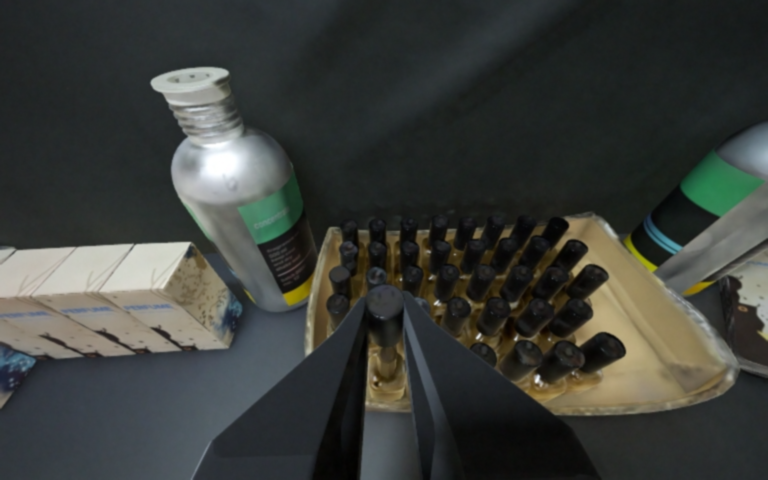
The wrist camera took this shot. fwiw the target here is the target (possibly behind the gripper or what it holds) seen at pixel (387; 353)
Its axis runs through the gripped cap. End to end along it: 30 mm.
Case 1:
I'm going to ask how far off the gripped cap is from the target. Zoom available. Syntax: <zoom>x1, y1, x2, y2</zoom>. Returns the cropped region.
<zoom>320, 270, 470, 420</zoom>
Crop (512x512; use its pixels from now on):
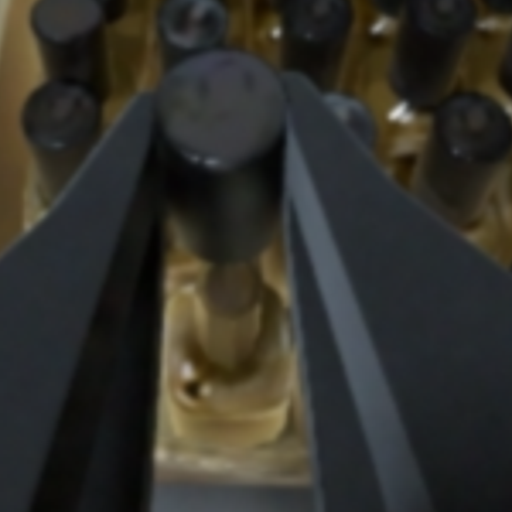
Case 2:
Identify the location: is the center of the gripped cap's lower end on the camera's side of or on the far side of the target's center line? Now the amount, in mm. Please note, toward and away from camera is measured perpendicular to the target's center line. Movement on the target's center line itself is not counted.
Camera's side, 4.4 mm
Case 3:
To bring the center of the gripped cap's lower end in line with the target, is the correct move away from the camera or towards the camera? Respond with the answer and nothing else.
Away
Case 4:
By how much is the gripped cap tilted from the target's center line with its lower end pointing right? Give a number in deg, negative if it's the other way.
1.8
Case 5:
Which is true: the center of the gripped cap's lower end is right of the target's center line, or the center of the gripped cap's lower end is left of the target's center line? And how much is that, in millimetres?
Left, 0.5 mm
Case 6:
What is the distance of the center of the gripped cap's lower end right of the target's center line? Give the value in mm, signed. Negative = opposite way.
-0.5
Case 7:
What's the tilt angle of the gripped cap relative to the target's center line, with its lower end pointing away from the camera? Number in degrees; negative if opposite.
1.6
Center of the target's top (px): (228, 284)
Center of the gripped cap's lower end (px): (226, 209)
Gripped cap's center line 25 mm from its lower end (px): (221, 121)
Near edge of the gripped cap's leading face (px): (225, 268)
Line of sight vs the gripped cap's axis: 22.6°
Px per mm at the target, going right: 5.8
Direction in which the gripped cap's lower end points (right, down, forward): [0.03, 0.67, 0.74]
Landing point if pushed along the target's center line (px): (225, 310)
